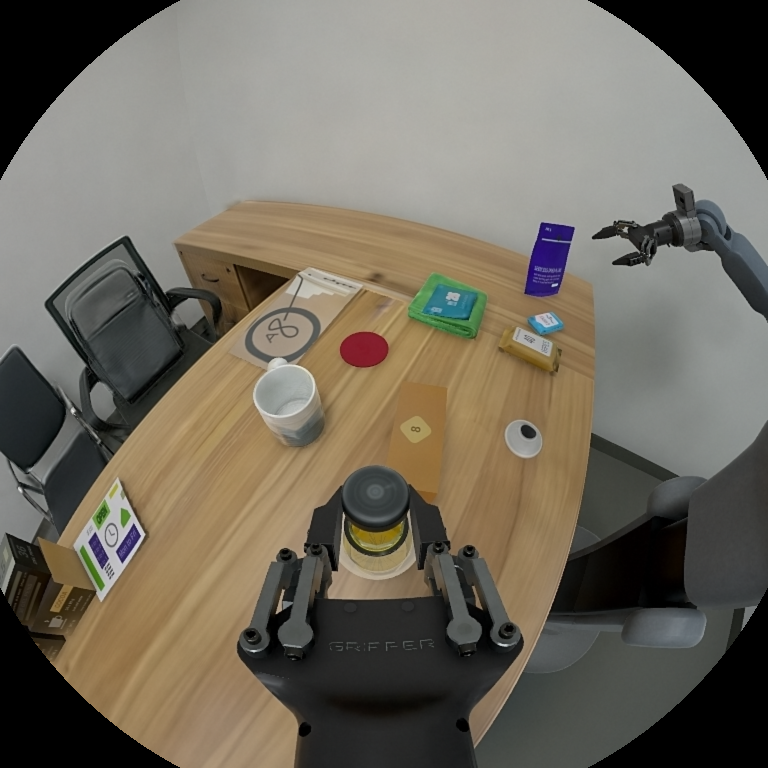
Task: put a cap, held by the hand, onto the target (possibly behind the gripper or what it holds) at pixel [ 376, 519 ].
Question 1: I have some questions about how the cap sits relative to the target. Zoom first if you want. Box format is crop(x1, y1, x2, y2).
crop(300, 420, 440, 560)
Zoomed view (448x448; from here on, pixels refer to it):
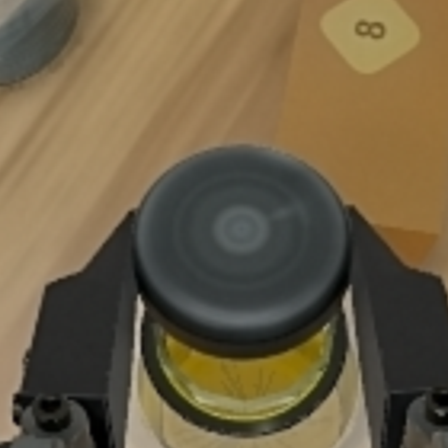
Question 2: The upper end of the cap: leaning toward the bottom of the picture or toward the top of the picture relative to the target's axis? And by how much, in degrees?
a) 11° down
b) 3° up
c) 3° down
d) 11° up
d
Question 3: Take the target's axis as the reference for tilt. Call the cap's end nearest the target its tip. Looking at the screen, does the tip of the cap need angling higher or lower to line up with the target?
Higher
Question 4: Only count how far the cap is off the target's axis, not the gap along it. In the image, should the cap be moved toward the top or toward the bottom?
Bottom
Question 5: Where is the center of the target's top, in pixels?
(244, 318)
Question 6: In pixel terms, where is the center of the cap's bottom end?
(242, 261)
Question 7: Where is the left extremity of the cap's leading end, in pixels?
(133, 259)
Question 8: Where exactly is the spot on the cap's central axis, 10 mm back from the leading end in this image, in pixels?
(241, 237)
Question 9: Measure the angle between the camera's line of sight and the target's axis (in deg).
11
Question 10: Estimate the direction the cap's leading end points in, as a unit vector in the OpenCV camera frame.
[-0.01, 0.75, 0.66]
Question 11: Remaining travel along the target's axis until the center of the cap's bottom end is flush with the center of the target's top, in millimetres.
Unclear when looking along the axis: about 0 to 17 mm. A look from the side would help.
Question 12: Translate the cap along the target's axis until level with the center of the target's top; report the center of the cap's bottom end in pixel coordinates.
(242, 267)
